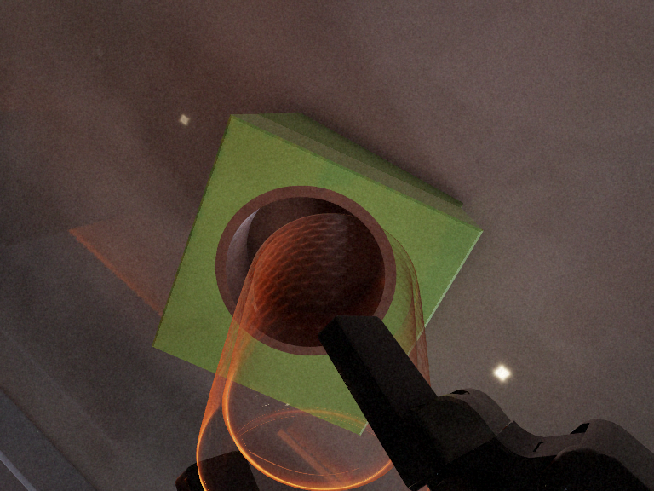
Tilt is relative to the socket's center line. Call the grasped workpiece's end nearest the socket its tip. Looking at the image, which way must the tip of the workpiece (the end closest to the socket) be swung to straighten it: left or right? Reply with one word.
right
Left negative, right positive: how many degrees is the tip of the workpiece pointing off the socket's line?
-3°
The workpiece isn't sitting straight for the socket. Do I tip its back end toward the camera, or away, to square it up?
Toward
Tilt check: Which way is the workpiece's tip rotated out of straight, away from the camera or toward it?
The tip is rotated 5° toward the camera.
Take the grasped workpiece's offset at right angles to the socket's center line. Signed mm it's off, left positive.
-14.7 mm
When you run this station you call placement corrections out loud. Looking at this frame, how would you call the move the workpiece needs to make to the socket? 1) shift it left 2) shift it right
1
